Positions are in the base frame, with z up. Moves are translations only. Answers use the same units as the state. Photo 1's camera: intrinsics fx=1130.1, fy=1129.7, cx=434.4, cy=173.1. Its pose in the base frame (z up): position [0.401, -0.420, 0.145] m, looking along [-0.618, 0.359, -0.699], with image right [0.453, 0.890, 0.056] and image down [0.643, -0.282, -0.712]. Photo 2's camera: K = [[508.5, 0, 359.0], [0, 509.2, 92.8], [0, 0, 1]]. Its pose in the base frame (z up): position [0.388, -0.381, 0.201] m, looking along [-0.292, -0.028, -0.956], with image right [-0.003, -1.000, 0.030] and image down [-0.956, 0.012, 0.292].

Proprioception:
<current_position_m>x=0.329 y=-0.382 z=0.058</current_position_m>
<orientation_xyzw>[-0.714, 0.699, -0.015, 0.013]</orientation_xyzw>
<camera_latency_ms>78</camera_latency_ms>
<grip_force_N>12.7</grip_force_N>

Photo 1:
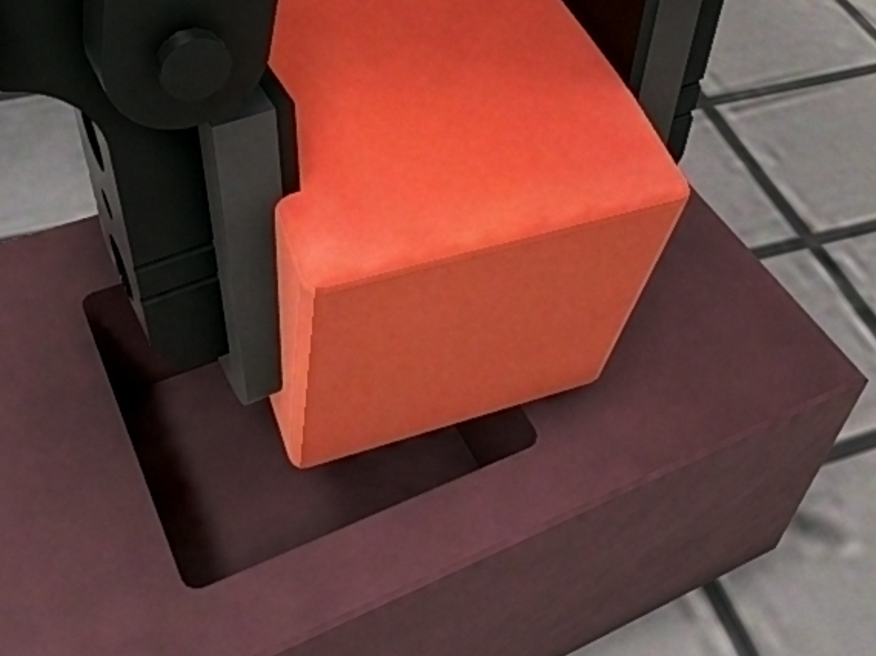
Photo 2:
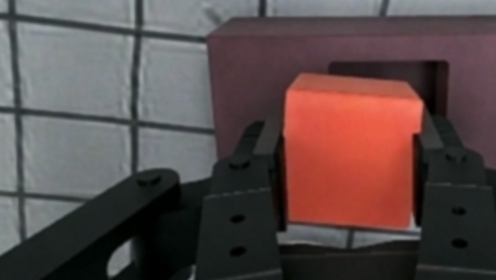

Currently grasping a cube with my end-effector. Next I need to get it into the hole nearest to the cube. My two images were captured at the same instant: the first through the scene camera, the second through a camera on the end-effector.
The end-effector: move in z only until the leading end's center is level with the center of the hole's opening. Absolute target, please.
x=0.329 y=-0.382 z=0.054
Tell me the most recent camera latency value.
78 ms
